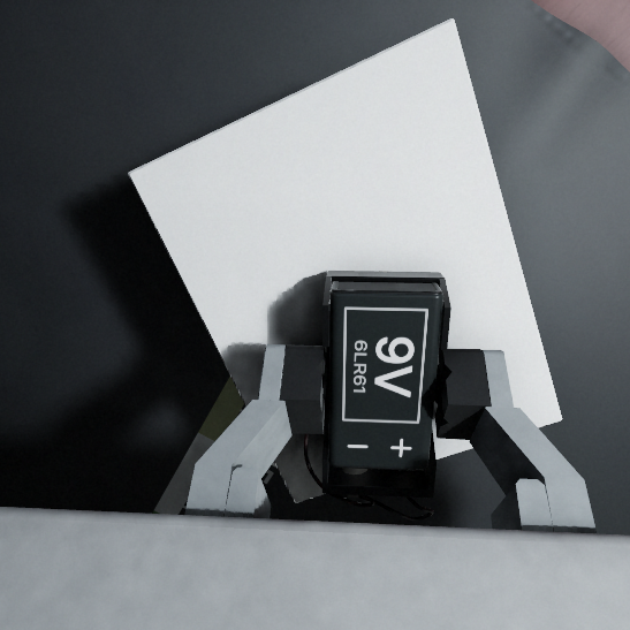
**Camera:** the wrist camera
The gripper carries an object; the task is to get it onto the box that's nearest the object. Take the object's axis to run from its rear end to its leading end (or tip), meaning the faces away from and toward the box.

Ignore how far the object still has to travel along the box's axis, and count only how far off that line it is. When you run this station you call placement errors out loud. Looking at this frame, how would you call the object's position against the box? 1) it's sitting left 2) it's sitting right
2

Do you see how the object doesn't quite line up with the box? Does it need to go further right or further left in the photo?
It needs to go further left.

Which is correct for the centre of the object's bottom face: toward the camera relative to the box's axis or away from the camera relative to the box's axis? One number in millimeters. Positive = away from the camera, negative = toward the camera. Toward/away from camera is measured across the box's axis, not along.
18

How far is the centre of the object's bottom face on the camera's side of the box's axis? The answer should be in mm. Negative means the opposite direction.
-18

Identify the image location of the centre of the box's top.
(359, 305)

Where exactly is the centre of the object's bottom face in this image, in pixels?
(379, 369)

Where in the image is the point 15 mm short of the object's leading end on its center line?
(381, 391)

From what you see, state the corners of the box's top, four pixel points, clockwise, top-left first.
(124, 172), (455, 14), (565, 422), (294, 505)

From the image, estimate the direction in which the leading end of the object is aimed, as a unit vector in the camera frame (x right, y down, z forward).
[0.07, -0.36, 0.93]

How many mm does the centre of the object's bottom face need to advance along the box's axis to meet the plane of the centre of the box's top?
Can't tell exactly from nearly end-on: probably 0 to 10 mm. A look from the side would settle it.

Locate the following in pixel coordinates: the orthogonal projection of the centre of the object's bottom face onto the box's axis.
(359, 307)

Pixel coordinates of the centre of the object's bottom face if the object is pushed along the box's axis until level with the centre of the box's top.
(378, 367)

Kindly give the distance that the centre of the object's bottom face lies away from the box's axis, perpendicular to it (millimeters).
19
